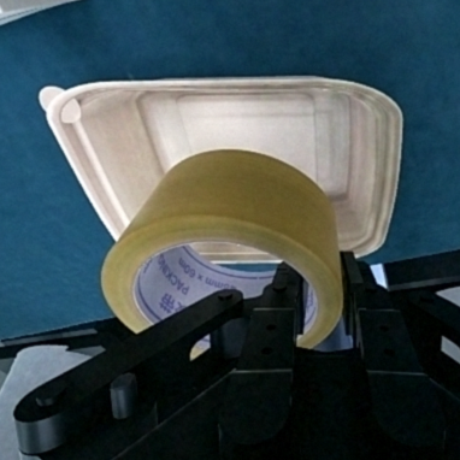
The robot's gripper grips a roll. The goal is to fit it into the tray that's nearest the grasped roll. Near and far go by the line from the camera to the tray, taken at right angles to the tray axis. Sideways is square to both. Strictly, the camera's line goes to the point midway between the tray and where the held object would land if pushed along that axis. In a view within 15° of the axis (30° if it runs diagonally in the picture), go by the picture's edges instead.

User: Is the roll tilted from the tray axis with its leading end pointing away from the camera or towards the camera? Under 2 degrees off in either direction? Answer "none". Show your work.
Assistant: Leading end at [246, 227]
30 mm back along its center line: [235, 269]
If it were straight, that would be at [235, 270]
The difference has a component of 1.0 px towards the camera
At about 1.34 px/mm, that's 1.0 / 1.34 = 0.7 mm
Its rear end leans asin(0.7 / 30) = 1° that way, so its leading end points away from the camera
Final answer: none

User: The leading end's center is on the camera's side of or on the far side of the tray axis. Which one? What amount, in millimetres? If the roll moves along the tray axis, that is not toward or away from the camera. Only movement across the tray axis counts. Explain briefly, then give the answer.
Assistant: Leading end at [246, 227], tray at [240, 190]
Gap along the axis ≈ 21.2 mm
Pushed straight in, it lands at [253, 203]
Its miss has a component of 8.9 px away from the camera
Scale that way ≈ 1.27 px/mm
Offset = 8.9 / 1.27 = 7.0 mm
Final answer: 7.0 mm to the far side

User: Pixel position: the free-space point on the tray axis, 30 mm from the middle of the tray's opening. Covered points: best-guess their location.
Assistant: [228, 225]
